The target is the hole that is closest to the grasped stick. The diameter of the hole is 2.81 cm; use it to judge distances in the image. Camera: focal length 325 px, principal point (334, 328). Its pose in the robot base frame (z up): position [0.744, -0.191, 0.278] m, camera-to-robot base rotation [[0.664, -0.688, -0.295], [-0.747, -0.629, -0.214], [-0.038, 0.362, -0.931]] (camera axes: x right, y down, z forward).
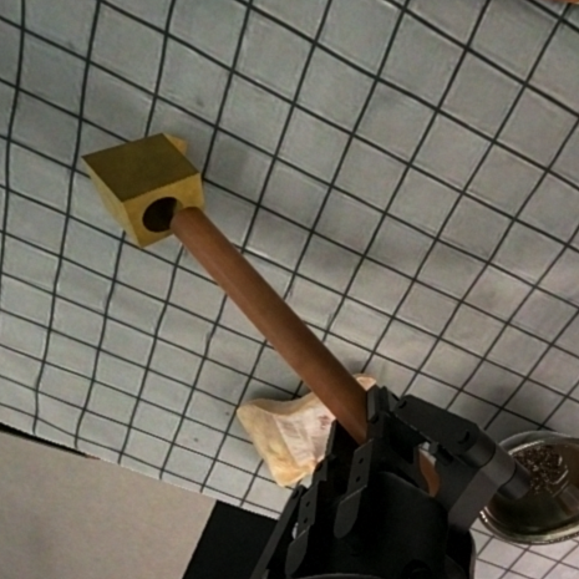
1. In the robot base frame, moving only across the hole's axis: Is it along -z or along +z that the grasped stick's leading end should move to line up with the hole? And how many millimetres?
+z, 18.3 mm

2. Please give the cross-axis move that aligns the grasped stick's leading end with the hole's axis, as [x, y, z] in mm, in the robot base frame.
[-0.4, 7.3, 18.3]

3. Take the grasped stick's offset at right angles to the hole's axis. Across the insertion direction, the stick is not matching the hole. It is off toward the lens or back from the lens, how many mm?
Back from the lens, 17.7 mm.

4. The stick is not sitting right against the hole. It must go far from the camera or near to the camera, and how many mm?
Near to the camera, by 17.7 mm.

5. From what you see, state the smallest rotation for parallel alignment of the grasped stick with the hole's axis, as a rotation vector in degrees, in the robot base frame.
[0, 0, 0]

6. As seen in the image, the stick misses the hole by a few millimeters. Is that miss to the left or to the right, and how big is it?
To the right, 8.7 mm

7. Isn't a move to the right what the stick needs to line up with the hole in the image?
No
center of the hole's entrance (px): (163, 215)
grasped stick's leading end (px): (186, 221)
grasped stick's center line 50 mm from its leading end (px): (231, 270)
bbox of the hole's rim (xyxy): [142, 196, 183, 232]
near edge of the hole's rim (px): (151, 202)
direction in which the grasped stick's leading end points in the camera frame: [-0.67, -0.72, 0.15]

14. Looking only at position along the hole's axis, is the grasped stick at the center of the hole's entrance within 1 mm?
yes
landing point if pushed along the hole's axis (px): (186, 221)
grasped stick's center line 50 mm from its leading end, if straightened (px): (231, 270)
